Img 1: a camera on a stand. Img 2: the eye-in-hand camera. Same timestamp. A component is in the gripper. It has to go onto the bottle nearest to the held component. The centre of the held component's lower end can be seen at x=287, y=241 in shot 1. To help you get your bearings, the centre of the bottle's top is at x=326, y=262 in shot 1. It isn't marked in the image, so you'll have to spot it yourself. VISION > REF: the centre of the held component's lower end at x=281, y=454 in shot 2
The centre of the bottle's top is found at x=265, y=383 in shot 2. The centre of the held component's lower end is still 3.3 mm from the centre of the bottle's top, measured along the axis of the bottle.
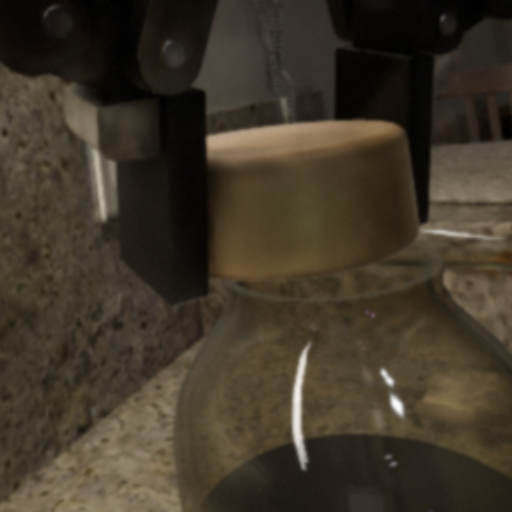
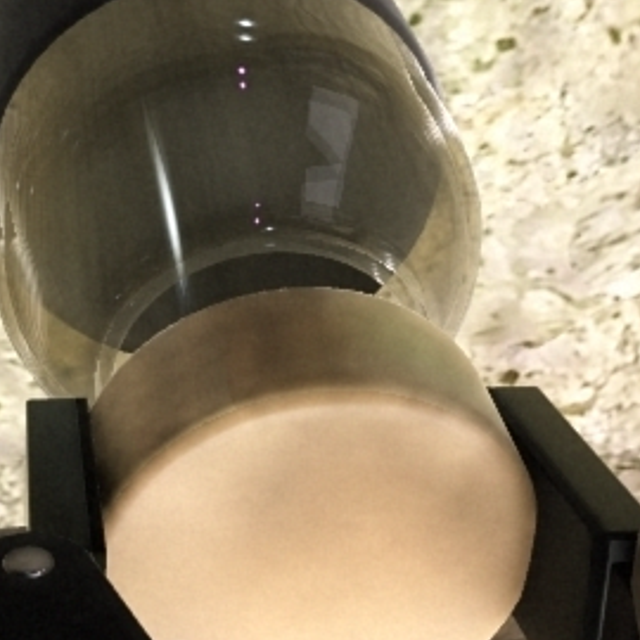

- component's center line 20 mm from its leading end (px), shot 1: x=274, y=142
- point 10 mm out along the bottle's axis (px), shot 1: x=319, y=210
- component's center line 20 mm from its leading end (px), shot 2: x=312, y=568
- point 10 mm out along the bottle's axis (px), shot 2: x=278, y=435
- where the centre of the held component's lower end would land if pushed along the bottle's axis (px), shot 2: x=277, y=437
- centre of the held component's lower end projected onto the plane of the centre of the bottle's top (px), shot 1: x=290, y=257

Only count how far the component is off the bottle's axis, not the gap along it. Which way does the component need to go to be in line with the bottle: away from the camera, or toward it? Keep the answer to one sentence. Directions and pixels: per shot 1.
It needs to go toward the camera.

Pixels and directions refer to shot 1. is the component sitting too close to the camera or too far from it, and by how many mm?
too far from the camera, 5.3 mm

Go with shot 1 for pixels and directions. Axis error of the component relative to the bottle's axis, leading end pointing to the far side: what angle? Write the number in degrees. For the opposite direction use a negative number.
1

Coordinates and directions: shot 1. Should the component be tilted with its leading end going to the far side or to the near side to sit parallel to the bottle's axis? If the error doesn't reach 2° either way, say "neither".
neither

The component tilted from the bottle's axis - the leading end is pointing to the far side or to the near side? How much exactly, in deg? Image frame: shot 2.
far side, 1°
